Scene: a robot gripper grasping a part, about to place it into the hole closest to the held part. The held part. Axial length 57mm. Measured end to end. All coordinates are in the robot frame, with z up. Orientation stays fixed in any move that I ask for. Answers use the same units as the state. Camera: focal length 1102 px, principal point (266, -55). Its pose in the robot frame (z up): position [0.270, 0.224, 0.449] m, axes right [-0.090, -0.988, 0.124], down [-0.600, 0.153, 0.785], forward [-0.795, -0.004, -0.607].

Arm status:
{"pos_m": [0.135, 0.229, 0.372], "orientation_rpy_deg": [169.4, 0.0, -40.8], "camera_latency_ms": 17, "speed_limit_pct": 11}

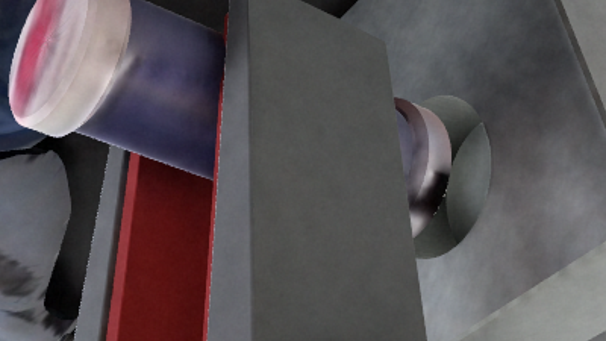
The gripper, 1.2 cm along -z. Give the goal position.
[0.135, 0.229, 0.360]
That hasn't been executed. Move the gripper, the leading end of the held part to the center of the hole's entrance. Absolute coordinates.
[0.122, 0.223, 0.367]
